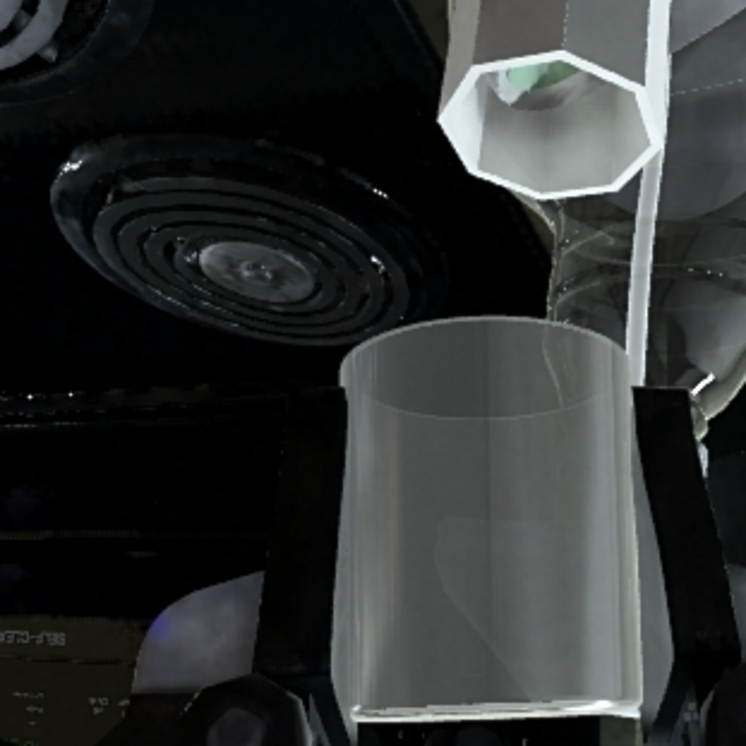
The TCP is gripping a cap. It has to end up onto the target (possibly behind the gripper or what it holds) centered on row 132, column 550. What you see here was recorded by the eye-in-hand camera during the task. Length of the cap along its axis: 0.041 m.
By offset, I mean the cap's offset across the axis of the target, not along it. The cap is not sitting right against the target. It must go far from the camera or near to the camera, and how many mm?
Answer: Near to the camera, by 4.1 mm.
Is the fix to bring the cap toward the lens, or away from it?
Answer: Toward the lens, 4.1 mm.
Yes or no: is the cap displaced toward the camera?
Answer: No
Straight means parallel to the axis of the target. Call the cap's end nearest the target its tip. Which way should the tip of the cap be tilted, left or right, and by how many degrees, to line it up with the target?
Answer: Right, 8 degrees
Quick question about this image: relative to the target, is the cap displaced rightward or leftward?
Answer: It's displaced leftward.
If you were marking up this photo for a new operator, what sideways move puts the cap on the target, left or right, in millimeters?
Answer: Right, 4.8 mm
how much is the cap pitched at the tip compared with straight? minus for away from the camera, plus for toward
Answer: +4°
